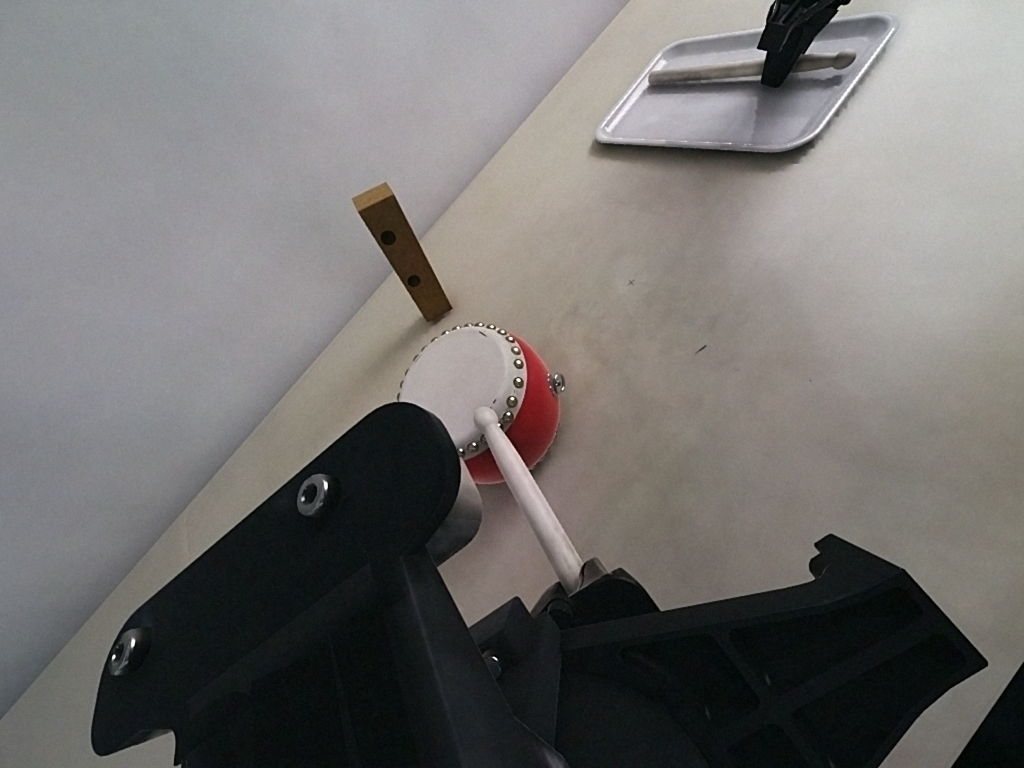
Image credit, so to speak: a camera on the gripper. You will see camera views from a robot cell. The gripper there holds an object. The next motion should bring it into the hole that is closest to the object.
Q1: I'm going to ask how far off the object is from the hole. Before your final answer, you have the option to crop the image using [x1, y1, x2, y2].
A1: [340, 110, 730, 500]
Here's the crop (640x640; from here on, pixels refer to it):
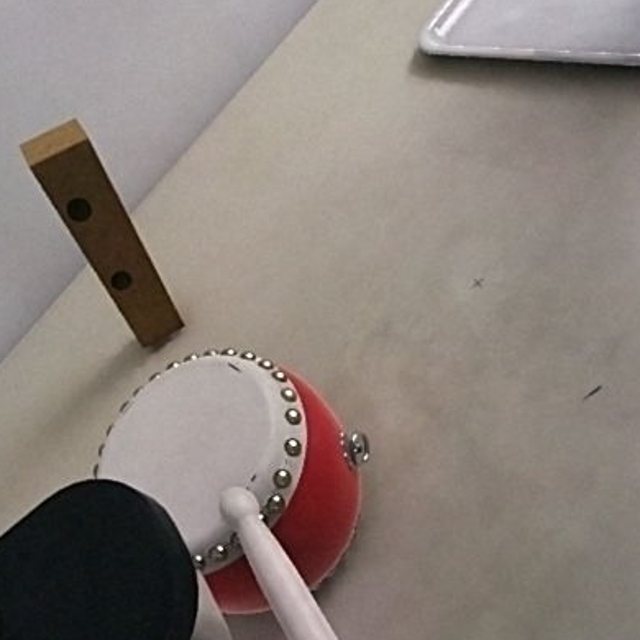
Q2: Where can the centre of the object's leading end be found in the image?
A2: [228, 490]
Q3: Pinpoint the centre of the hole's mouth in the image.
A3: [79, 210]
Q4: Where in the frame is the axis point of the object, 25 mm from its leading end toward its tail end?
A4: [257, 541]
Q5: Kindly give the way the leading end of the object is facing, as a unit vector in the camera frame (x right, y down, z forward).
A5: [-0.48, -0.72, 0.50]
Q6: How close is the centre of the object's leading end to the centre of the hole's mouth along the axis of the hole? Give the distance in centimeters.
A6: 25.6 cm
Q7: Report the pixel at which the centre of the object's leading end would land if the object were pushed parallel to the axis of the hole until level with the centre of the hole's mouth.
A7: [79, 209]
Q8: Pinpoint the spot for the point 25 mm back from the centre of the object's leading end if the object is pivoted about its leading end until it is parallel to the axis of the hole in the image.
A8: [255, 540]
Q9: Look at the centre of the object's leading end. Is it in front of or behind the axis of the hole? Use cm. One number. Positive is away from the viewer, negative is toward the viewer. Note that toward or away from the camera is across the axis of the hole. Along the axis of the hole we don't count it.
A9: 0.0
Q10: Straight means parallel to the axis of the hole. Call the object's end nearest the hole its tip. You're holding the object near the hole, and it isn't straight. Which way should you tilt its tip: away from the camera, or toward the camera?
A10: away
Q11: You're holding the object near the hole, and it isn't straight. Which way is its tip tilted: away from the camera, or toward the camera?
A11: toward
